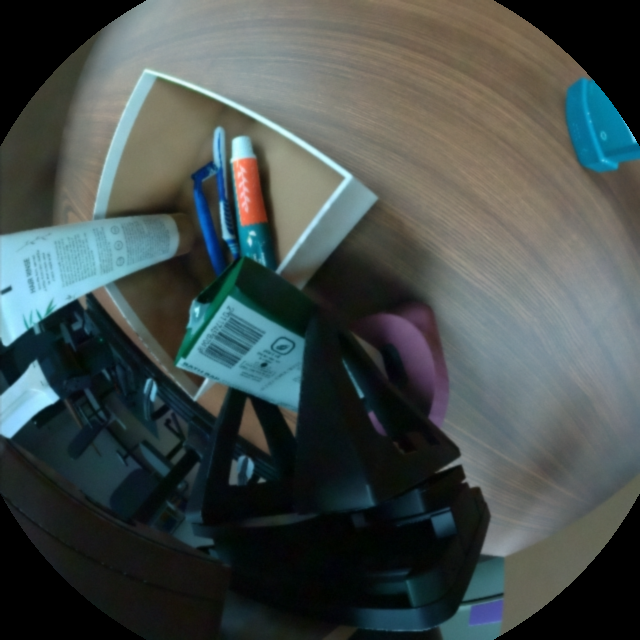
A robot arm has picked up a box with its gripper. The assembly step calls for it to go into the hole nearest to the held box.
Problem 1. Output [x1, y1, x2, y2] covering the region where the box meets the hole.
[130, 170, 470, 510]
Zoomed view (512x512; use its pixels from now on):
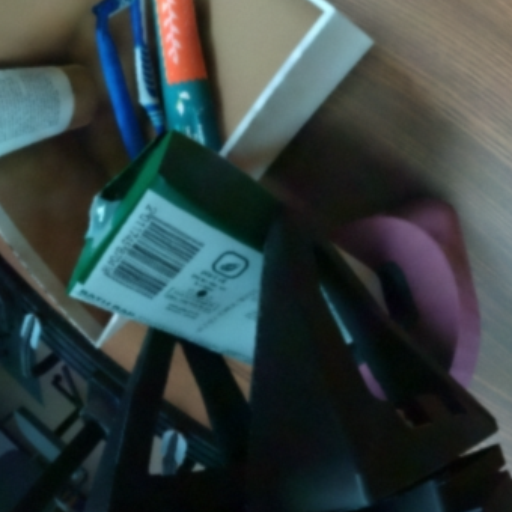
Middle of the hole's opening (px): (340, 332)
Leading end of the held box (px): (325, 327)
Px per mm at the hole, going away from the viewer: 1.9
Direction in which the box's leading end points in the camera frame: [0.71, 0.48, 0.51]
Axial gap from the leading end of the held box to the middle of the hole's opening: 5 mm
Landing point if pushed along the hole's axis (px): (333, 330)
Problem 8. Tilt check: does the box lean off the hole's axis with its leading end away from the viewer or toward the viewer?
Away
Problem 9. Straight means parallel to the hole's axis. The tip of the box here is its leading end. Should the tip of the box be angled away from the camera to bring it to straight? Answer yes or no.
no
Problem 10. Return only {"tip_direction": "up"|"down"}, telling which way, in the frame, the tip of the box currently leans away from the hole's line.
{"tip_direction": "down"}
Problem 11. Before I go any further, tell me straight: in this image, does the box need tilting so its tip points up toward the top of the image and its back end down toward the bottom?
Yes
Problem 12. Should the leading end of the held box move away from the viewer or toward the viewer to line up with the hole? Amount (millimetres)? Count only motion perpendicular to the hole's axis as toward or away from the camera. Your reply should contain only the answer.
4 mm toward
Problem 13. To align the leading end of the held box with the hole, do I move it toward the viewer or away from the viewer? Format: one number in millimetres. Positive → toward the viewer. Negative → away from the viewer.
4
